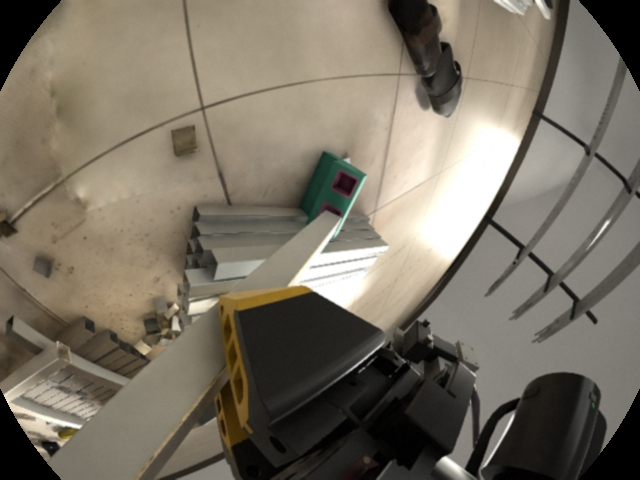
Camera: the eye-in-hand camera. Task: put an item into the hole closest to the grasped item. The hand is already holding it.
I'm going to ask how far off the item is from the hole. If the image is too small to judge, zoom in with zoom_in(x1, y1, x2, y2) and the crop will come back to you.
zoom_in(270, 160, 370, 260)
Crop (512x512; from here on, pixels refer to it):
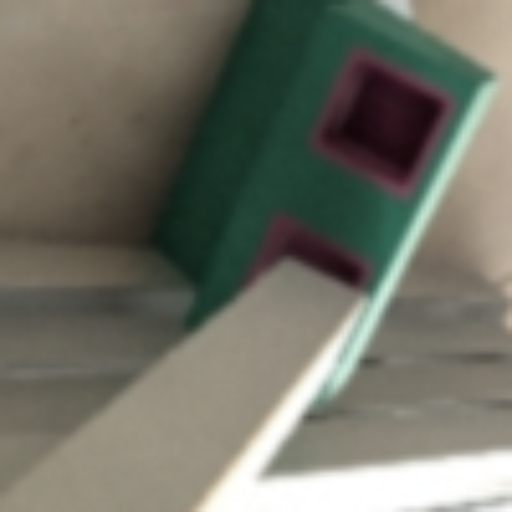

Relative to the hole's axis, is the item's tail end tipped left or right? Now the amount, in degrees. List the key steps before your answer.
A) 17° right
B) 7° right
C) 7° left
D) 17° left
Leading end at (308, 314)
50 mm back along its center line: (257, 370)
If it were straight, that would be at (231, 374)
The difference has a component of 25.3 px right
At about 4.47 px/mm, that's 25.3 / 4.47 = 5.7 mm
Its tail end leans asin(5.7 / 50) = 7° that way, so its leading end points left
=> B

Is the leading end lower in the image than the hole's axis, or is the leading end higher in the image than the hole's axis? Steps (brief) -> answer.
Leading end at (308, 314), hole at (303, 285)
Gap along the axis ≈ 10.8 mm
Pushed straight in, it lands at (322, 303)
Its miss has a component of 16.3 px down in the image
Scale that way ≈ 3.8 px/mm
Offset = 16.3 / 3.8 = 4.3 mm
=> Lower

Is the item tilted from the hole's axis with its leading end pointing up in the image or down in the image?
Down
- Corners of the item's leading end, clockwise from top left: (285, 254), (368, 295), (331, 373), (251, 332)
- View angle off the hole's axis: 24°
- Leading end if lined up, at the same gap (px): (289, 295)
